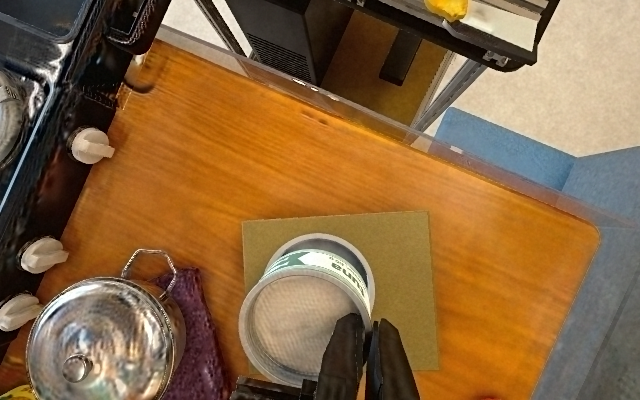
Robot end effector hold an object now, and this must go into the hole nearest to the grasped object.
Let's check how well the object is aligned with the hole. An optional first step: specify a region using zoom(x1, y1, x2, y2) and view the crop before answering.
zoom(210, 140, 440, 370)
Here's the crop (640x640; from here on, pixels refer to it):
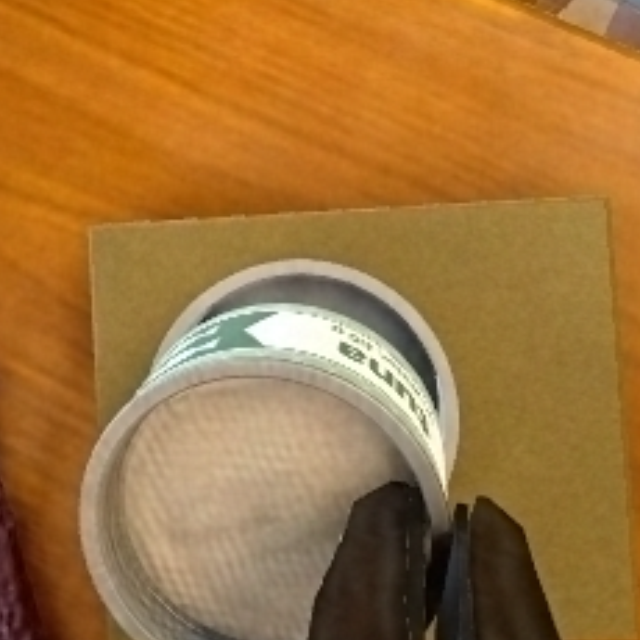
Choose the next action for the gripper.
Tilt the object's rear end 3° right and 13° up in the image, pivoting on its leading end. Then slide it straight in.
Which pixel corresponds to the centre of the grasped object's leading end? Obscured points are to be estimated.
[287, 449]
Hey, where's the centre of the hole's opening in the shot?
[299, 419]
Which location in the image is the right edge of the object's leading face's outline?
[444, 456]
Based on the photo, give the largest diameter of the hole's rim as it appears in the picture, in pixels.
294 px
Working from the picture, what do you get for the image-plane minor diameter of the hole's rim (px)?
286 px
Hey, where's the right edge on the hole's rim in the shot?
[446, 422]
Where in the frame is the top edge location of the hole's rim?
[299, 273]
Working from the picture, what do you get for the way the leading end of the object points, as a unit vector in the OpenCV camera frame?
[0.13, -0.18, 0.97]
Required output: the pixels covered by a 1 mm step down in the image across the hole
4.3
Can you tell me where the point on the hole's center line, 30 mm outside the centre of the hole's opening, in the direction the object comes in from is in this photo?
[287, 455]
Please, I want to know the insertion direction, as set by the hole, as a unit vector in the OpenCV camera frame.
[0.08, 0.04, 1.00]
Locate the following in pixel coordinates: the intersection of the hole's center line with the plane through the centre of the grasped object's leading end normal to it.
[289, 450]
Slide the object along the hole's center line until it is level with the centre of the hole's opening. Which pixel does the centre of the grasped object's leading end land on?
[297, 418]
